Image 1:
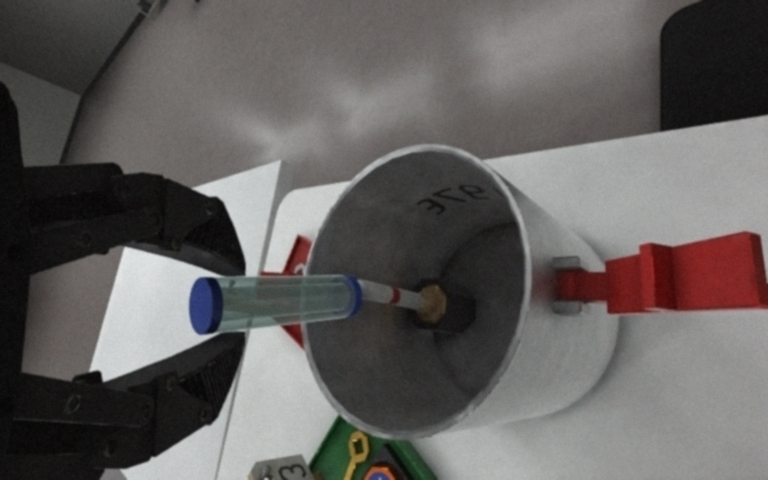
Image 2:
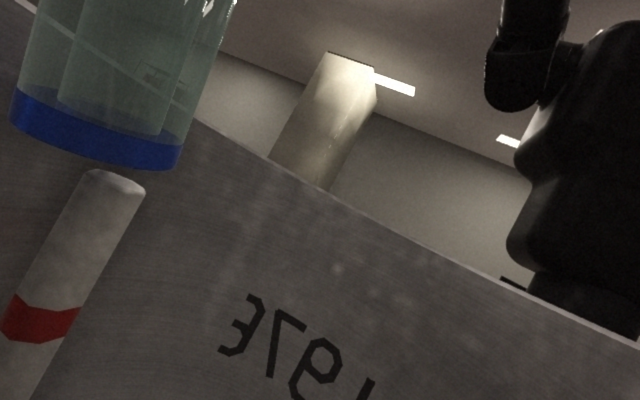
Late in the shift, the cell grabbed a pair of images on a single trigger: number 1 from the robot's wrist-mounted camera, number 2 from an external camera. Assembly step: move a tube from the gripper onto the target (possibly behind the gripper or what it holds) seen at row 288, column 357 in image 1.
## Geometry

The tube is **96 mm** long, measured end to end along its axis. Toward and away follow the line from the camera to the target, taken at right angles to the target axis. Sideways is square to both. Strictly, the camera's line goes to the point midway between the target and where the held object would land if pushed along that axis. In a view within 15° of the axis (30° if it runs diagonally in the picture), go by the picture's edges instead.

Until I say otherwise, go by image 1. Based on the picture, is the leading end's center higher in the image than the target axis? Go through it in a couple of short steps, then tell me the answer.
Leading end at [348, 296], target at [357, 288]
Gap along the axis ≈ 6.8 mm
Pushed straight on, it lands at [355, 297]
Its miss has a component of 9.6 px down in the image
Scale that way ≈ 1.49 px/mm
Offset = 9.6 / 1.49 = 6.4 mm
Answer: No

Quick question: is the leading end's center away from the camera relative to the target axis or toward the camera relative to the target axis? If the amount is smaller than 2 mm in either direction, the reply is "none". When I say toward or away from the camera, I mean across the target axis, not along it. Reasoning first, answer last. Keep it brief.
Image 1: leading end at [348, 296], target at [357, 288]
Image 2: leading end at [104, 143], target at [119, 180]
Let g be the gap along the axis, d the offset away from image 1's camera, and s the offset downward in image 1
s ≈ 6.4 mm
In image 1 it looks 5.2 mm out along the axis: 0.73 g + 0.68 d - 0.01 s = 5.2
In image 2 it looks 6.0 mm out along the axis: 0.98 g + 0.18 d - 0.12 s = 6.0
Solving: g = 6.8 mm, d = 0.4 mm
Answer: none

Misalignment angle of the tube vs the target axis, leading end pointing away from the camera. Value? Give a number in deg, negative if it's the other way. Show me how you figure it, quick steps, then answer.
Leading end at [348, 296]
50 mm back along its center line: [282, 300]
If it were straight, that would be at [284, 283]
The difference has a component of 0.9 px toward the camera
At about 0.98 px/mm, that's 0.9 / 0.98 = 0.9 mm
Its tail end leans asin(0.9 / 50) = 1° that way, so its leading end points away from the camera
Answer: +1
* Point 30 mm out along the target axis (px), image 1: [323, 280]
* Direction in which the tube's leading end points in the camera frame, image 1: [0.68, 0.06, 0.73]
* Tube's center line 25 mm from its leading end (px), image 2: [142, 27]
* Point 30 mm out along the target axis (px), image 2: [183, 69]
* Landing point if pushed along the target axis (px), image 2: [88, 171]
